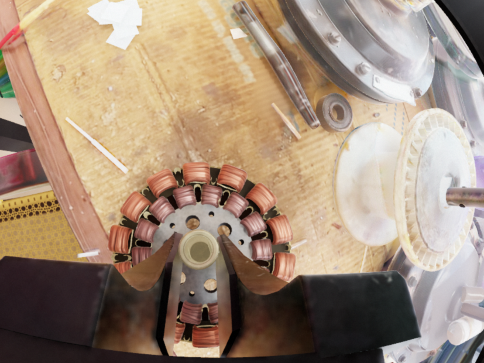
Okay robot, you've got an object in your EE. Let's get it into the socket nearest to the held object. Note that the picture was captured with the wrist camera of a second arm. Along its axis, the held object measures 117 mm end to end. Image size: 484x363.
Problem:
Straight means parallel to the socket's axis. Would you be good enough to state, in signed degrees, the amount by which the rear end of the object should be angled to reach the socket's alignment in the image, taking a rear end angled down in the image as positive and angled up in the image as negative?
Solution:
+4°
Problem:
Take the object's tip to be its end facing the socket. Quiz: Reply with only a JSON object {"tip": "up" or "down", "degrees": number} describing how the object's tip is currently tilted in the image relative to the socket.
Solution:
{"tip": "down", "degrees": 4}
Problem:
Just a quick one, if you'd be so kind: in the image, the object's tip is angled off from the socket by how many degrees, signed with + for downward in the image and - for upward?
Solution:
+4°
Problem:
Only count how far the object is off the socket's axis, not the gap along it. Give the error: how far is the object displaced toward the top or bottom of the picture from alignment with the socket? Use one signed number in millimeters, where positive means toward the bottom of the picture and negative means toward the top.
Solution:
+4 mm
